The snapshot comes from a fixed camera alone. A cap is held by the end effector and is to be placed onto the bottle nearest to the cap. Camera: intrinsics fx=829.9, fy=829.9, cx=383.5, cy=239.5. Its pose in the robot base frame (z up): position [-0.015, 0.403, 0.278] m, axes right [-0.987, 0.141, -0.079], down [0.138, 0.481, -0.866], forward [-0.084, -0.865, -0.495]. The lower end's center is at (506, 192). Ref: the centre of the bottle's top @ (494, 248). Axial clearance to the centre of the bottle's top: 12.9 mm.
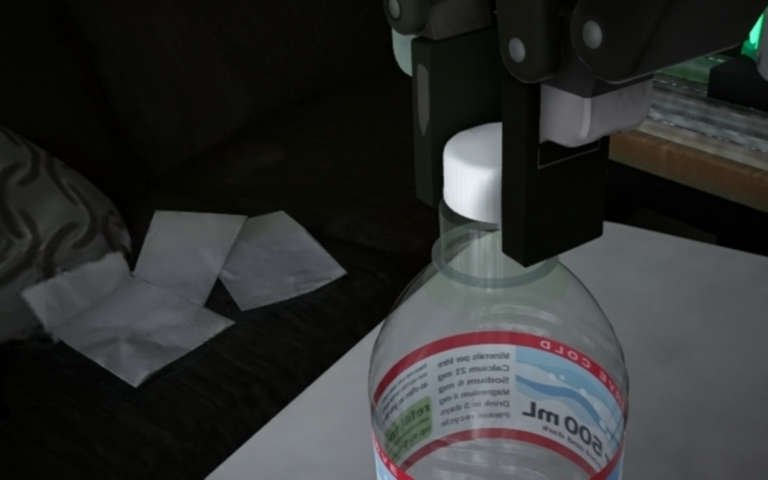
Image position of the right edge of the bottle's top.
(559, 248)

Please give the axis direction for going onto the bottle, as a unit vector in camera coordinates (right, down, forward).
[0.08, 0.87, 0.49]

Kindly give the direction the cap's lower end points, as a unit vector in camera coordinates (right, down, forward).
[0.07, 0.86, 0.50]

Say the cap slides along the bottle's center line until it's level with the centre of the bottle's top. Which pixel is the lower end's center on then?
(507, 244)

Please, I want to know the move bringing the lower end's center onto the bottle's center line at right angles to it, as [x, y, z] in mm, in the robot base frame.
[3.2, 1.2, 0.0]

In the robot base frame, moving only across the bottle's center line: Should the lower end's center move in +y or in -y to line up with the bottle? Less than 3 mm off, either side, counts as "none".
none

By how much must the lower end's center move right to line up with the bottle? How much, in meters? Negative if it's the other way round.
-0.003

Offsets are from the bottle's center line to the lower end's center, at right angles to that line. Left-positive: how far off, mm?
-3 mm

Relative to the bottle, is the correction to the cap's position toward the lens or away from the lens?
Toward the lens

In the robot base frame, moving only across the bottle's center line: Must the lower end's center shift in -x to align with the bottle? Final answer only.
No

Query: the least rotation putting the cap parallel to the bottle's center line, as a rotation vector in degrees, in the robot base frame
[1, 0, 0]

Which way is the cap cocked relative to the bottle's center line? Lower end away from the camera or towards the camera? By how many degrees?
1 deg away

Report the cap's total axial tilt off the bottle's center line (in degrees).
1

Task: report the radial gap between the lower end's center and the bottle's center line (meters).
0.003
